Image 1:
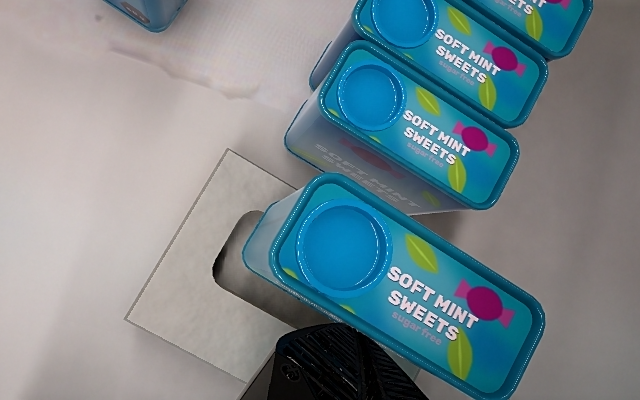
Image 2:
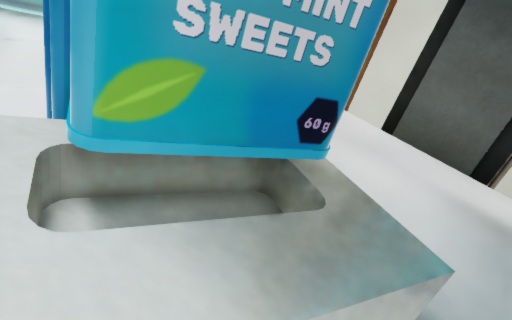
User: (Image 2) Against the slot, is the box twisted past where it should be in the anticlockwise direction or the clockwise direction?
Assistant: clockwise

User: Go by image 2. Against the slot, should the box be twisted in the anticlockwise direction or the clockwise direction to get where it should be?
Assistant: anticlockwise

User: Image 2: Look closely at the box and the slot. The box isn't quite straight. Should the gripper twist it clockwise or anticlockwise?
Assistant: anticlockwise

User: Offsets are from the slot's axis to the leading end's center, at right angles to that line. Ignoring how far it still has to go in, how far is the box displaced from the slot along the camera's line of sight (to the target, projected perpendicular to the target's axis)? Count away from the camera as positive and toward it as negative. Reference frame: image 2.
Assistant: +11.2 mm
